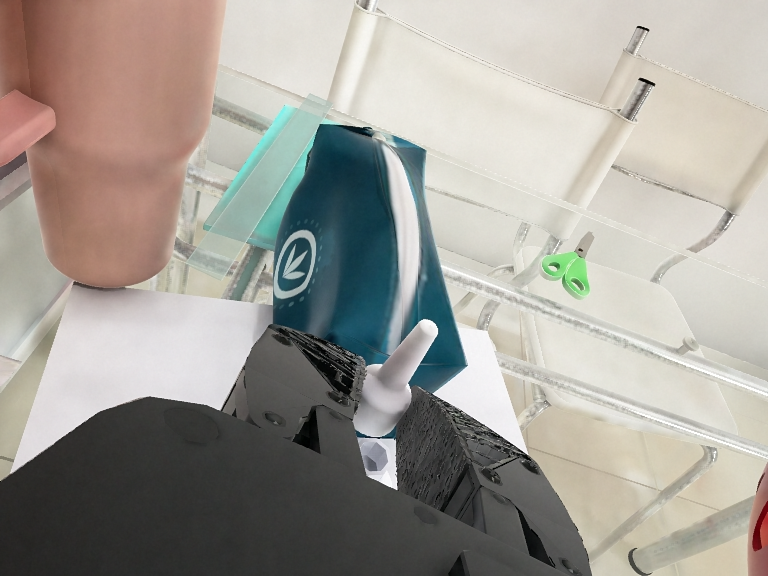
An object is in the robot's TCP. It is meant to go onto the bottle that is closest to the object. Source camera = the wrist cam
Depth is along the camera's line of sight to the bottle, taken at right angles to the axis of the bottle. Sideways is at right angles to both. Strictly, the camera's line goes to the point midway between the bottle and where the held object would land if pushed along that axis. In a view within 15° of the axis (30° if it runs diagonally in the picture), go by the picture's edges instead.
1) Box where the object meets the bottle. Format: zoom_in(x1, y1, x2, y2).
zoom_in(250, 290, 450, 490)
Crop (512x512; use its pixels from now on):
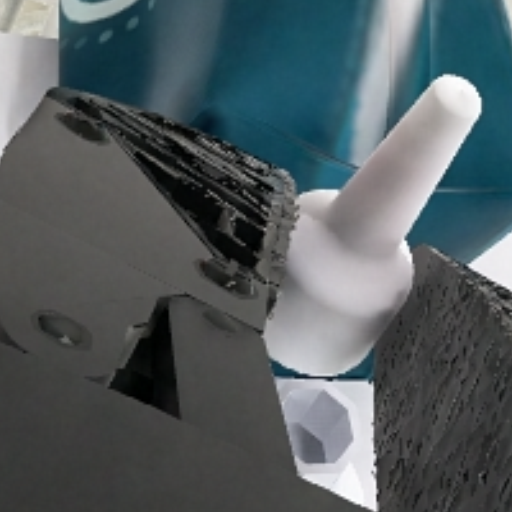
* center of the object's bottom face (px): [300, 314]
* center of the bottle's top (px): [314, 425]
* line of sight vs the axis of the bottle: 31 degrees
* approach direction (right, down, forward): [-0.33, 0.65, 0.68]
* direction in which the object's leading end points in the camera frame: [-0.44, 0.71, 0.54]
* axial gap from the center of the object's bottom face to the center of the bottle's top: 24 mm
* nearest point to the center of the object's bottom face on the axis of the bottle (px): [372, 345]
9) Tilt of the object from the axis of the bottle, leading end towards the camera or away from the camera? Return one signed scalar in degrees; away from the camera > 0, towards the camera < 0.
-10
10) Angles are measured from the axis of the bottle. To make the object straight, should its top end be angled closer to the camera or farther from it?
It should be angled closer to the camera.
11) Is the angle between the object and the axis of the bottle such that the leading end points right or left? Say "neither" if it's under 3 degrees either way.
neither
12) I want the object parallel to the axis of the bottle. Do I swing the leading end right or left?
right
